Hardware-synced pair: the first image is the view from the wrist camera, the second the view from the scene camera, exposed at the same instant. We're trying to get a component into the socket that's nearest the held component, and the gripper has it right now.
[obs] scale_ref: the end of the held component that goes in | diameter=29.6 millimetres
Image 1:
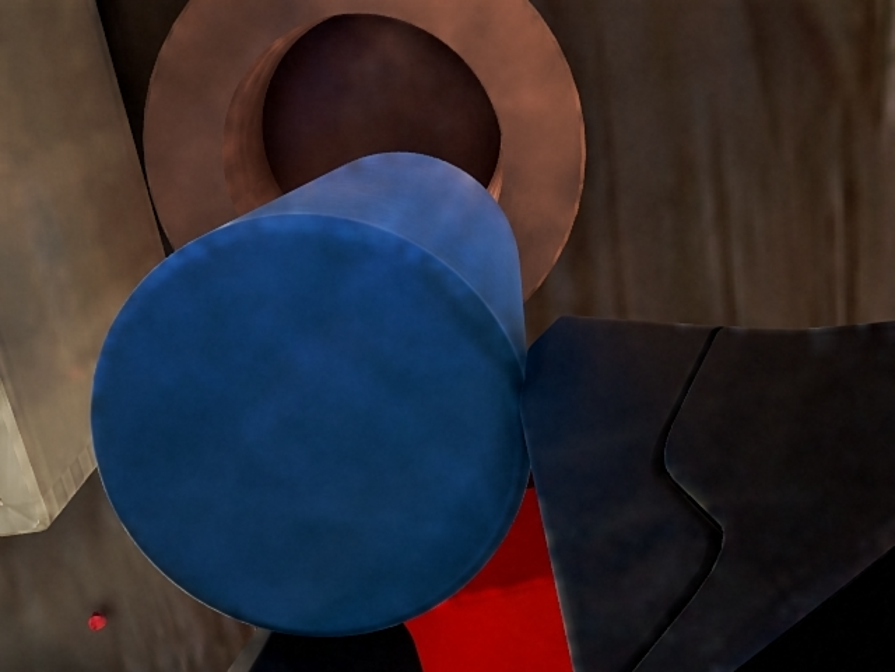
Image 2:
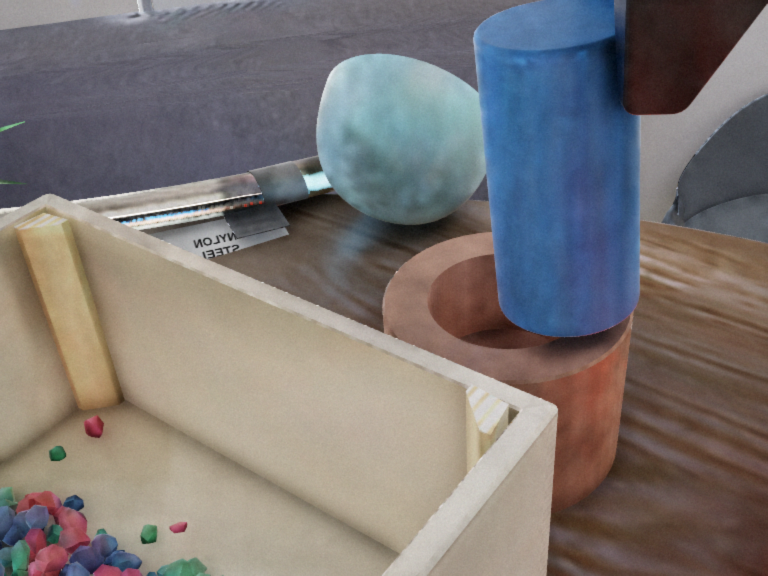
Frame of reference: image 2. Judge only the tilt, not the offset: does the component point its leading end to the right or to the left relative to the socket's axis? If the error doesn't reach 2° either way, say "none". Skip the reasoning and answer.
Right
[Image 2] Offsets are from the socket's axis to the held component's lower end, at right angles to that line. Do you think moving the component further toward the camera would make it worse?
Yes
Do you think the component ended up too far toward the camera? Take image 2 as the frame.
Yes
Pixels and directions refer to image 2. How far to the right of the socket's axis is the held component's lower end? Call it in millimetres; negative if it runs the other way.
+13.3
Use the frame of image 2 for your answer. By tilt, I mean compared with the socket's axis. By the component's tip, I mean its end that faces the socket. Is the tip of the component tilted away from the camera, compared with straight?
No
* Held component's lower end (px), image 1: (400, 271)
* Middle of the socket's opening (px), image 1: (362, 161)
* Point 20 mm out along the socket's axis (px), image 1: (339, 196)
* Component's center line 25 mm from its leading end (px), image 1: (374, 316)
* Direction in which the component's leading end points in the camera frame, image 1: [0.06, -0.24, 0.97]
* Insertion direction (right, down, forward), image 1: [0.04, -0.35, 0.94]
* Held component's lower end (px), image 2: (568, 297)
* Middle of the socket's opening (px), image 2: (505, 298)
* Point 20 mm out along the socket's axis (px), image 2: (507, 222)
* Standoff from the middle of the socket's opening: 3.9 mm
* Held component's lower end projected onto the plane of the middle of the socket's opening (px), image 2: (567, 311)
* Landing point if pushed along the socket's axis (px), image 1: (403, 263)
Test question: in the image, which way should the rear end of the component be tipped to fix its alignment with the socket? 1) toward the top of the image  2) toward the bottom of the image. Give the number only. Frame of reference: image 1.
2
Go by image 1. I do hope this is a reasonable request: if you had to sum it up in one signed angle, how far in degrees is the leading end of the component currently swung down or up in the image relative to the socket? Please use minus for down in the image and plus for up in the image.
-6°
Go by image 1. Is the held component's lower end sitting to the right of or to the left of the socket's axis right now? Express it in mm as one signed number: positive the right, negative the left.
+4.9
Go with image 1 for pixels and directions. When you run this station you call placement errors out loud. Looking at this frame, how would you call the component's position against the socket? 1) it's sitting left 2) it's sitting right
2
